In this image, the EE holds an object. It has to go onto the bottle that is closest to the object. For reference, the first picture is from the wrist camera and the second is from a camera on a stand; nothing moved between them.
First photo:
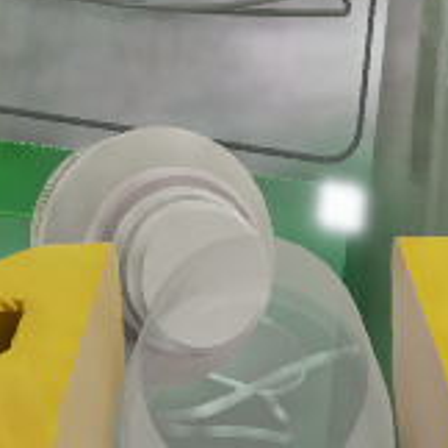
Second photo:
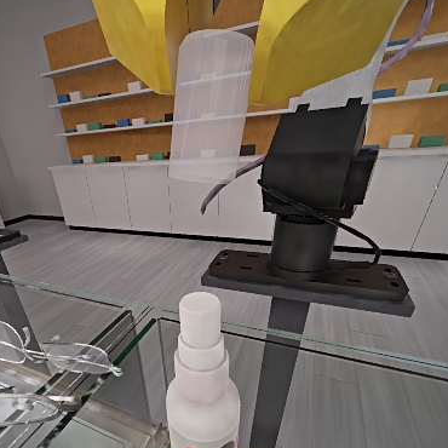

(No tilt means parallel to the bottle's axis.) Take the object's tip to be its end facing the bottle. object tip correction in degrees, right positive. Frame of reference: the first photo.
-8
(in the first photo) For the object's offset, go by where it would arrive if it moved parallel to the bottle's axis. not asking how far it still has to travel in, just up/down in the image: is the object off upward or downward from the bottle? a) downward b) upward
a
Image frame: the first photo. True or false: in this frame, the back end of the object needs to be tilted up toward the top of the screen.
True
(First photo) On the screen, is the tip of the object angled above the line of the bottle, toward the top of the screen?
Yes
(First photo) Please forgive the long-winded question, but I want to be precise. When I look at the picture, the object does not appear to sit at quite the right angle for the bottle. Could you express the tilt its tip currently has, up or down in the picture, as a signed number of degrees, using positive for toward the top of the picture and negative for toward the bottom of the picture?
+3°
